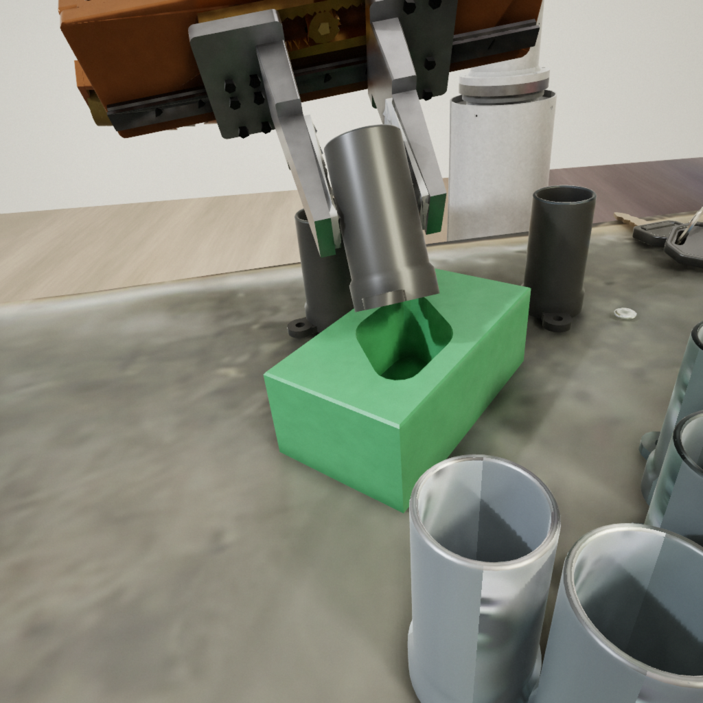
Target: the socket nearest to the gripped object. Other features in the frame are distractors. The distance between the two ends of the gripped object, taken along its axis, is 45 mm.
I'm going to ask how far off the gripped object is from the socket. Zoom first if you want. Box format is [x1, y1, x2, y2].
[140, 120, 520, 500]
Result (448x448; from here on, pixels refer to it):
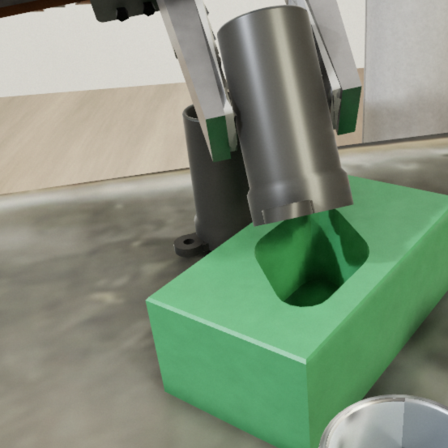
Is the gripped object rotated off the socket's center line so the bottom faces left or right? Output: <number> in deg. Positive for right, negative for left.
10
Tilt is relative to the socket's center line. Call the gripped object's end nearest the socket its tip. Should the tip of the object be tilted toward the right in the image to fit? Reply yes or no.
no
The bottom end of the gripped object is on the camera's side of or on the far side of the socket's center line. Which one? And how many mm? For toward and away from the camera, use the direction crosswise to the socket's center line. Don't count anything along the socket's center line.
Camera's side, 1 mm
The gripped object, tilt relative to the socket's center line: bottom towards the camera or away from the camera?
Towards
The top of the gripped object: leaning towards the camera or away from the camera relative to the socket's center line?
Away
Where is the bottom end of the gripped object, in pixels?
(303, 215)
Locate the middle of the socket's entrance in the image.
(310, 249)
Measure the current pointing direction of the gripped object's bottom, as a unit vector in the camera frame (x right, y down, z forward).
[0.22, 0.97, 0.07]
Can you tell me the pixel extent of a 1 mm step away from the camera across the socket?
2.1
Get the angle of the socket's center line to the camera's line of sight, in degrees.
59 degrees
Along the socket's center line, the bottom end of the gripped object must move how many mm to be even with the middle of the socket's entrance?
10 mm
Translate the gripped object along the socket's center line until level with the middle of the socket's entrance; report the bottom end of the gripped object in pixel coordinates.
(304, 251)
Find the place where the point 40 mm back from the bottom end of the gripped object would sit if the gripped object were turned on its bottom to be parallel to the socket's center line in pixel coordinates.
(295, 38)
